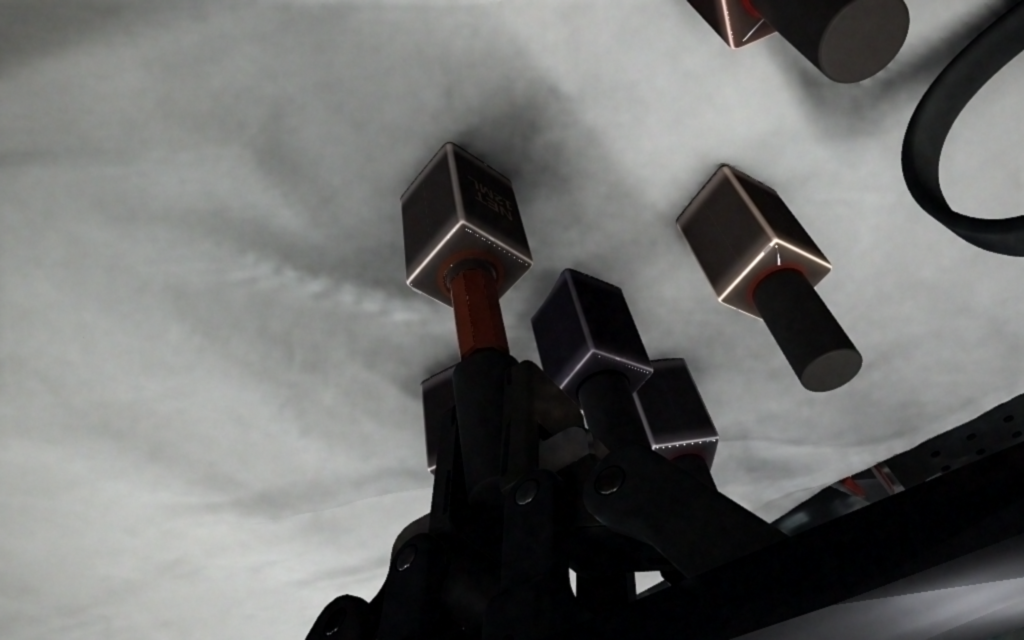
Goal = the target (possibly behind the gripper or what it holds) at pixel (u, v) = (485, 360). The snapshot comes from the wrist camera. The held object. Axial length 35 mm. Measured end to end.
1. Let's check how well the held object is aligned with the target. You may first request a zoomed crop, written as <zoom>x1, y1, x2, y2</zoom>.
<zoom>380, 320, 570, 510</zoom>
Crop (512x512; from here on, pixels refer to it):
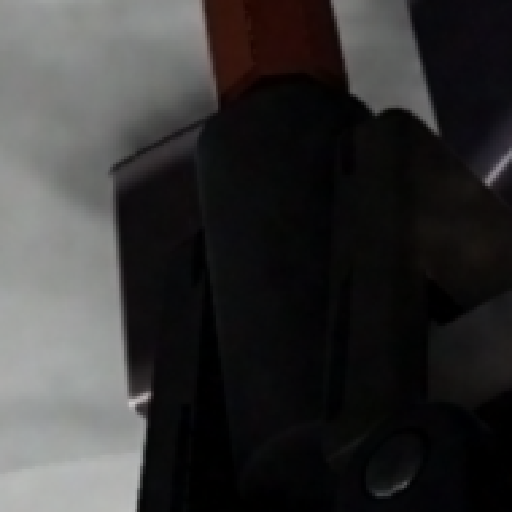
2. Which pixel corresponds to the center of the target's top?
(283, 109)
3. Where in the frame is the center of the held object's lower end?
(287, 143)
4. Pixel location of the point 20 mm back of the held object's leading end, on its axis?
(318, 323)
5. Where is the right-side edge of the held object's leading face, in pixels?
(379, 127)
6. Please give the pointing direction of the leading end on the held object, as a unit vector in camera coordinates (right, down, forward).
[-0.15, -0.70, 0.70]
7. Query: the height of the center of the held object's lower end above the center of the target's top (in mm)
1.4 mm
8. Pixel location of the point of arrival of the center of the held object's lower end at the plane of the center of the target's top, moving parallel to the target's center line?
(285, 132)
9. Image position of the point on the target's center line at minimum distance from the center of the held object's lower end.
(285, 120)
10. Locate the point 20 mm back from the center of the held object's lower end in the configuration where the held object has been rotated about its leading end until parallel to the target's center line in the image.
(317, 316)
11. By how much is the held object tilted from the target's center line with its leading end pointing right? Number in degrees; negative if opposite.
0.0
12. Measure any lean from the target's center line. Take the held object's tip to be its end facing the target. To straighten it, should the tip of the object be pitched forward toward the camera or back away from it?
The tip should be pitched back away from the camera.
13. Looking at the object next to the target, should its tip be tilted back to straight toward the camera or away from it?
Its tip should be tilted back away from the camera.
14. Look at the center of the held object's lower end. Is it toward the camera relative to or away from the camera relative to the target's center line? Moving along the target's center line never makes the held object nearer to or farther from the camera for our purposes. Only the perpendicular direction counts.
away
